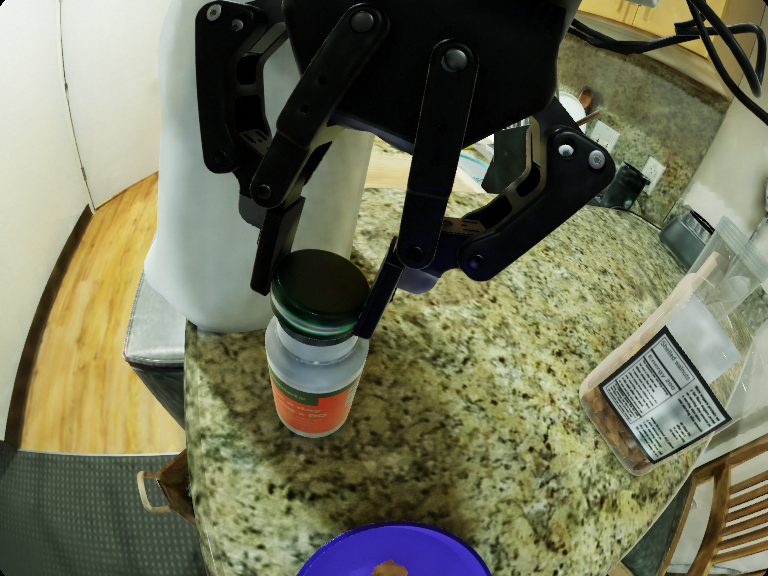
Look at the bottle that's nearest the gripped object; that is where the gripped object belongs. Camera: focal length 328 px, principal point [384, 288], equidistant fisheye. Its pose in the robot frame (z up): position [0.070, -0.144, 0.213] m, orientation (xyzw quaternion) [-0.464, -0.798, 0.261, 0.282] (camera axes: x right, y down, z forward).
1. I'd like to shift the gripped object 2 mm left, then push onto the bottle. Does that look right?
Not yet. That move goes the wrong way. Swing the gripped object's upper end 9° left and 4° toward the camera, pivoting on its leading end. Shift the gripped object 2 mm right. Then slide it straight on.

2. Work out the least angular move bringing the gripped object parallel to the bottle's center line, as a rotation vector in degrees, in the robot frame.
[6, 8, 0]

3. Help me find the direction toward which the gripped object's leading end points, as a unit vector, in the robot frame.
[0.14, -0.11, -0.98]
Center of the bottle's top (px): [319, 309]
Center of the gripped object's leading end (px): [316, 302]
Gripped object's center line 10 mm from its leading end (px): [321, 285]
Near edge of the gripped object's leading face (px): [313, 340]
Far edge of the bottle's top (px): [322, 278]
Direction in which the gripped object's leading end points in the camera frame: [-0.36, 0.71, 0.61]
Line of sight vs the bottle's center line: 39°
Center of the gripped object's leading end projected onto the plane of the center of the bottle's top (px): [315, 309]
